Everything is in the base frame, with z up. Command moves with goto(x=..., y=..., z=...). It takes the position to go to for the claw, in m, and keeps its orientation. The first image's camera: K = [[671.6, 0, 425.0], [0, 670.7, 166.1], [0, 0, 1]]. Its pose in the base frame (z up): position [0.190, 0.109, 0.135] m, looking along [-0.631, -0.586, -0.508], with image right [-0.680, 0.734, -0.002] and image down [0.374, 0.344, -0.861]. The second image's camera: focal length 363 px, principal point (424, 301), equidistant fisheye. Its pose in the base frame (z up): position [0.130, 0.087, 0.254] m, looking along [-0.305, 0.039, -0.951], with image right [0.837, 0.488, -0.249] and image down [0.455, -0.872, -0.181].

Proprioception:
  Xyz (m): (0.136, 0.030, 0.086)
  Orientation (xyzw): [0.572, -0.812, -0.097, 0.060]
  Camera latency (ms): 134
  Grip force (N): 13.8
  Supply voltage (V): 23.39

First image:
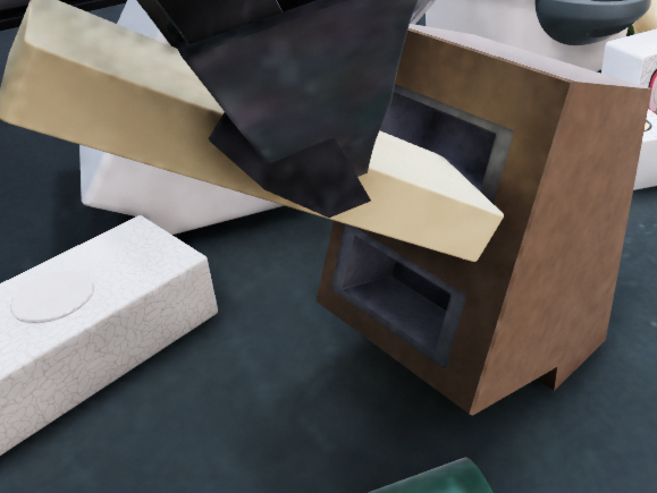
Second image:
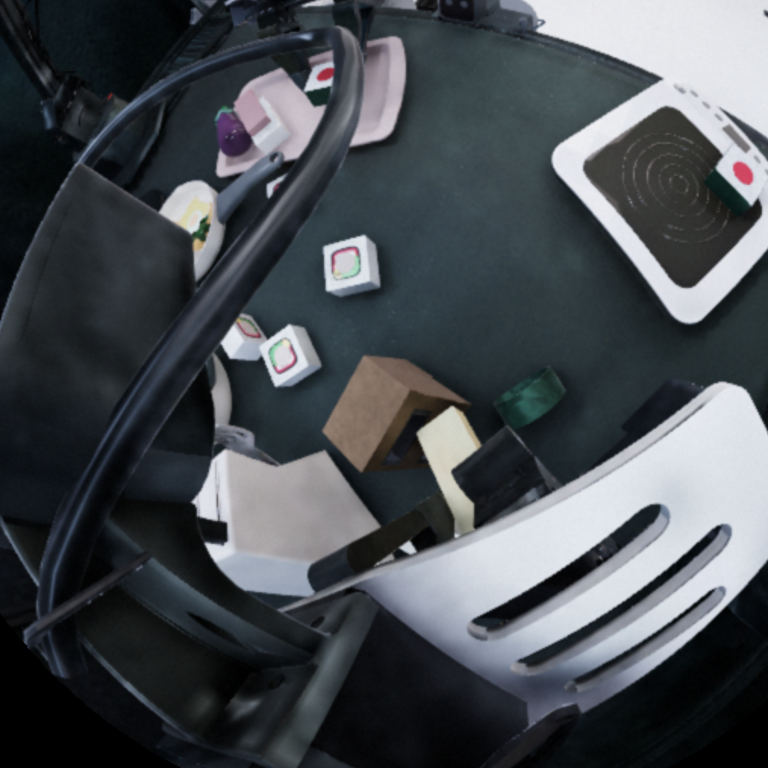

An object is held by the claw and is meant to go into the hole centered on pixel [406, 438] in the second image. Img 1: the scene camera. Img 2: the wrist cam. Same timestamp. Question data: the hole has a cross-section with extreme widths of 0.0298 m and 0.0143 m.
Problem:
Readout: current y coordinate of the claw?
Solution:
0.030
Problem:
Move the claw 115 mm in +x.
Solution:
goto(x=0.251, y=0.030, z=0.086)
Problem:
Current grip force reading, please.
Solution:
13.8 N
